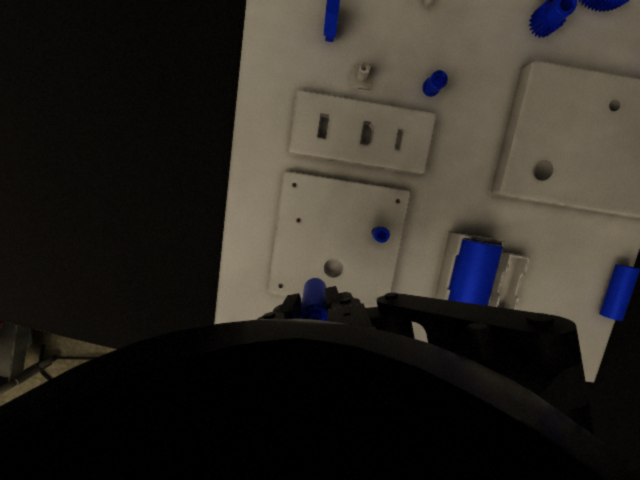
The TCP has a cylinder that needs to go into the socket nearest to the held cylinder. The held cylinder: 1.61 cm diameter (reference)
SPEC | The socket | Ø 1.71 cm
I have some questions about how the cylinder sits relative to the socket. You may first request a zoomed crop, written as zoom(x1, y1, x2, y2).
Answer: zoom(260, 230, 360, 330)
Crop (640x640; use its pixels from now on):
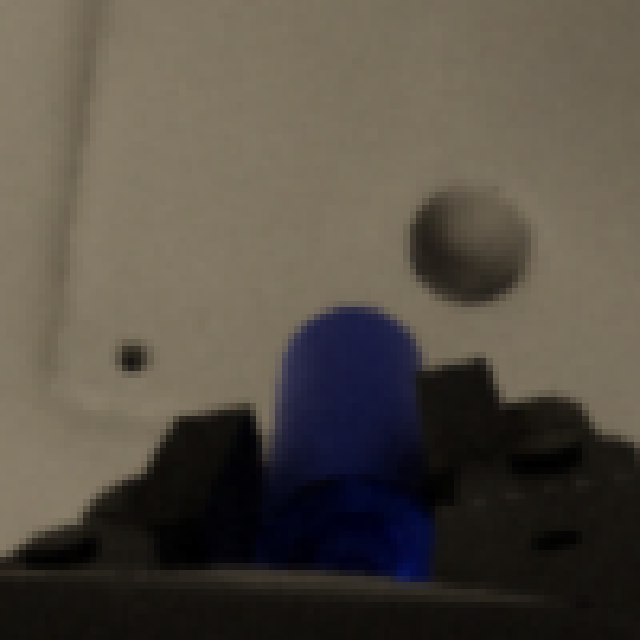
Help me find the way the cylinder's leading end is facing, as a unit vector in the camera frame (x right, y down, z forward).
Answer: [-0.02, -0.14, 0.99]
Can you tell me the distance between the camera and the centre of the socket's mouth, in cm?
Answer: 23.4 cm
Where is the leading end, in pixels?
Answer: (352, 376)
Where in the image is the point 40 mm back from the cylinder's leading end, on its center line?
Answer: (353, 525)
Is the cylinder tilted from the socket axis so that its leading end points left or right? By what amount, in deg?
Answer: 0 degrees
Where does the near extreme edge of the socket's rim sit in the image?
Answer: (463, 184)
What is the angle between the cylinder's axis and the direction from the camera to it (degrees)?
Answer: 19 degrees
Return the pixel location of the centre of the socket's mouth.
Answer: (470, 244)
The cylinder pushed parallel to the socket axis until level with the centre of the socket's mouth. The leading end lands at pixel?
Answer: (354, 258)
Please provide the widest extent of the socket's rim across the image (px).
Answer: 123 px
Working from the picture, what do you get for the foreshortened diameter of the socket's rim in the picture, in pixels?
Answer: 118 px
